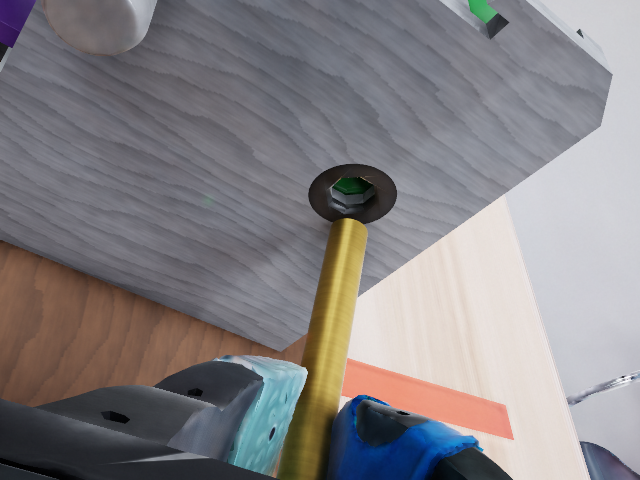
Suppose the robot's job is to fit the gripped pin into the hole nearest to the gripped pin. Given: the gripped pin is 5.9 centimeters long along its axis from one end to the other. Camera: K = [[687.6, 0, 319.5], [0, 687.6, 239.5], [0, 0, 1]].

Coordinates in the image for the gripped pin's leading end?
[349, 229]

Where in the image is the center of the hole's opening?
[352, 195]

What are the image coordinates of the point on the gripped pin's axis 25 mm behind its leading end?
[330, 327]

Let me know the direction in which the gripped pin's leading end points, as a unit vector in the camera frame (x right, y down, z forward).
[0.17, -0.74, 0.65]

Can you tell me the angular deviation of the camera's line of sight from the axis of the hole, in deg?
45.7 degrees

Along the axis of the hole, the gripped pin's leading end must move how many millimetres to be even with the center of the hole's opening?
2.2 mm

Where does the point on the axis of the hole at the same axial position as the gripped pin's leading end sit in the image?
[352, 203]

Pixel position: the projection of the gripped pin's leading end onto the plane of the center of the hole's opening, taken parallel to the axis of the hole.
[349, 221]

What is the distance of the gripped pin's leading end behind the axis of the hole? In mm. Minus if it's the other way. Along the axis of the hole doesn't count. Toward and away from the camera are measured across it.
7.9

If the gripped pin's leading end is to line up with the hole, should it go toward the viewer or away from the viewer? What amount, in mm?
Toward, 7.9 mm

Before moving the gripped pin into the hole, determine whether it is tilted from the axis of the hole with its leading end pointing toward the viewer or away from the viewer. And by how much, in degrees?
Away, 0.8 degrees

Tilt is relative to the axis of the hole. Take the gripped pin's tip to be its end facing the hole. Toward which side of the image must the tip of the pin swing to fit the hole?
Left

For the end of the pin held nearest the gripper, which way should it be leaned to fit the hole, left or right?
right
